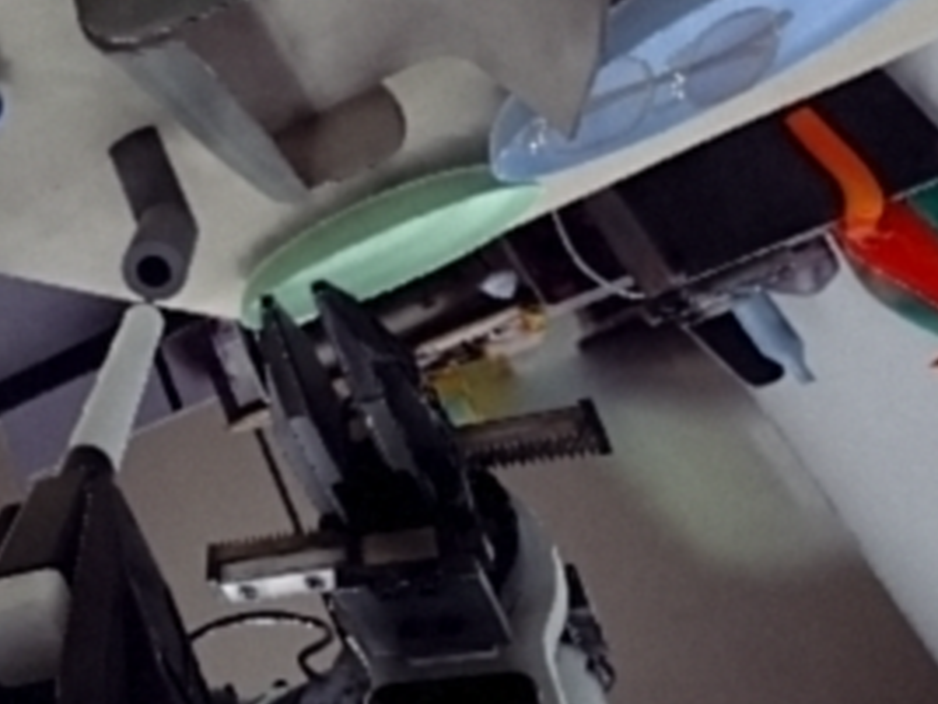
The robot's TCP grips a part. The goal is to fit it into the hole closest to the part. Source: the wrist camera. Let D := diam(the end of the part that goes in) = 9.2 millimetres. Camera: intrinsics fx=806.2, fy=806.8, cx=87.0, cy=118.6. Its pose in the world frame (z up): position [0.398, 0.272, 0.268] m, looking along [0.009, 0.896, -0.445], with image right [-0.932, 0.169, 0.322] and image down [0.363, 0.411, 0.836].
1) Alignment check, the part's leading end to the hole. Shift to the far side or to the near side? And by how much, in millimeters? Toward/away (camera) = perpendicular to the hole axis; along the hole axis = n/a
near side, 0.3 mm
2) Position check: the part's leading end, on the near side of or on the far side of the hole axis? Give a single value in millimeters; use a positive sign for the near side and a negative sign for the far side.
-0.3
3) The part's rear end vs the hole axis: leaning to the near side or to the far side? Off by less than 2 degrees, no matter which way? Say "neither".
near side
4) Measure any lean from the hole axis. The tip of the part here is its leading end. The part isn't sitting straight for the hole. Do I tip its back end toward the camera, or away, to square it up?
Away
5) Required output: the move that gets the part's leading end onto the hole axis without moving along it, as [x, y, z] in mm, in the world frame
[1.5, -0.5, -1.6]
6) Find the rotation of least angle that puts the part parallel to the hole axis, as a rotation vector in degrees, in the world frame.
[-4, 1, 3]
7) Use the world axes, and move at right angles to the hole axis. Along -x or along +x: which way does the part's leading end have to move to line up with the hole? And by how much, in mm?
+x, 1.5 mm
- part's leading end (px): (147, 313)
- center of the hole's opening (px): (153, 271)
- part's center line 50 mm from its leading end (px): (111, 408)
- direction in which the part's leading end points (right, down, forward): [0.21, -0.14, 0.97]
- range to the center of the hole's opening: 23.4 cm
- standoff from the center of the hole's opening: 23.4 mm
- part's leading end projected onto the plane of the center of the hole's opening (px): (160, 275)
